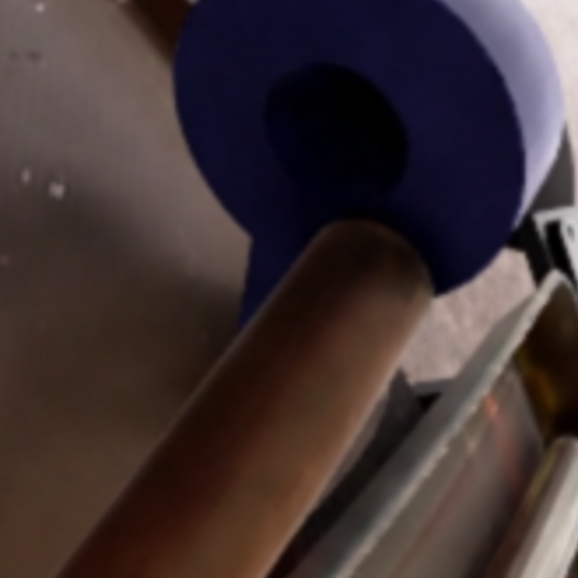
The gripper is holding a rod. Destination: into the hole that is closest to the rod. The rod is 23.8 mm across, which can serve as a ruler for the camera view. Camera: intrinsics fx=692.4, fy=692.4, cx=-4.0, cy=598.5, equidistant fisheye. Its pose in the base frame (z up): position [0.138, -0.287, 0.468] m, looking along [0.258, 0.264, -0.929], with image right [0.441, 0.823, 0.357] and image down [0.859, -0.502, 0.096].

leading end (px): [372, 274]
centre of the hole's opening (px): [333, 136]
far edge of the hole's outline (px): [293, 180]
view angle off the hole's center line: 32°
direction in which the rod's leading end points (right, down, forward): [0.63, -0.75, 0.21]
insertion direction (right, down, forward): [0.69, -0.69, 0.19]
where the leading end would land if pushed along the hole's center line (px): [379, 266]
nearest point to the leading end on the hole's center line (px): [325, 142]
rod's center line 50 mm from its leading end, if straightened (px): [223, 438]

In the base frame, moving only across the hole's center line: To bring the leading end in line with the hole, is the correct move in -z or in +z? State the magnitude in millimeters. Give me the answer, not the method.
+z, 7 mm

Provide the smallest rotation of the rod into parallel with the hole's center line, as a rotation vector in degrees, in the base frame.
[2, 1, -4]

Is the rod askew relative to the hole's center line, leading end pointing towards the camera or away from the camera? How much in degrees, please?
away, 1°

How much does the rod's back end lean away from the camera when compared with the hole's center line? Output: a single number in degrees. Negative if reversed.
-1

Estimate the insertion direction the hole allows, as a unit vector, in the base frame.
[-0.24, 0.97, 0.00]

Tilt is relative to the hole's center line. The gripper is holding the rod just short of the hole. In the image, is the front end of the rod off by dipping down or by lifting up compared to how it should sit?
up

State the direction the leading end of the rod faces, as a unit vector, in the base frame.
[-0.31, 0.95, -0.04]

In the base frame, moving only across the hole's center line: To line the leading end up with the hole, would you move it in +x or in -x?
-x

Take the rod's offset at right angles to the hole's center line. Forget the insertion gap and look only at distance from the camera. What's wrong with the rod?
Too far from the camera.

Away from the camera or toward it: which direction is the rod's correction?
Toward the camera.
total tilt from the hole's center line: 5°
